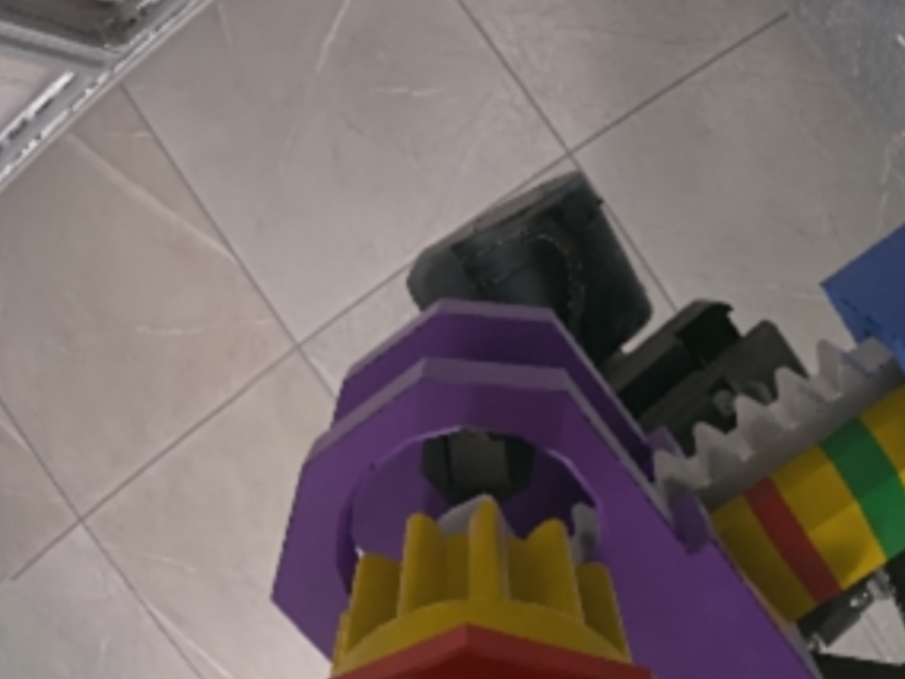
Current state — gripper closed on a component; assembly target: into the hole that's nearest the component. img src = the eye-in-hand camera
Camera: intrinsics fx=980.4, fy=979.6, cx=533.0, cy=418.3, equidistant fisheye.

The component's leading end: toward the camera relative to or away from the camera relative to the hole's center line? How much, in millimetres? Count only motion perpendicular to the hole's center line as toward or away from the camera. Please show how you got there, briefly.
Leading end at (477, 515), hole at (477, 457)
Gap along the axis ≈ 17.3 mm
Pushed straight in, it lands at (480, 460)
Its miss has a component of 2.6 px away from the camera
Scale that way ≈ 6.91 px/mm
Offset = 2.6 / 6.91 = 0.4 mm
Answer: Away, 0.4 mm
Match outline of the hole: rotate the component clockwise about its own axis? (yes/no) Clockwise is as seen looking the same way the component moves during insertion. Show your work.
Across its leading end, its midline runs from (457, 525) to (498, 506)
Matched to the hole, that would run from (454, 518) to (500, 513)
So it's rolled about 21° counterclockwise
Answer: Yes
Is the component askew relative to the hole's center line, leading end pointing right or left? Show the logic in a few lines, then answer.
Leading end at (477, 515)
30 mm back along its center line: (481, 666)
If it were straight, that would be at (471, 658)
The difference has a component of 10.8 px right
At about 11.05 px/mm, that's 10.8 / 11.05 = 1.0 mm
Its back end leans asin(1.0 / 30) = 2° that way, so its leading end points left
Answer: Left
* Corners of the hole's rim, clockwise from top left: (445, 433), (503, 427), (509, 481), (452, 486)
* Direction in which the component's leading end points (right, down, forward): [-0.06, -0.37, 0.93]
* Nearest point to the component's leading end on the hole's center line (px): (474, 512)
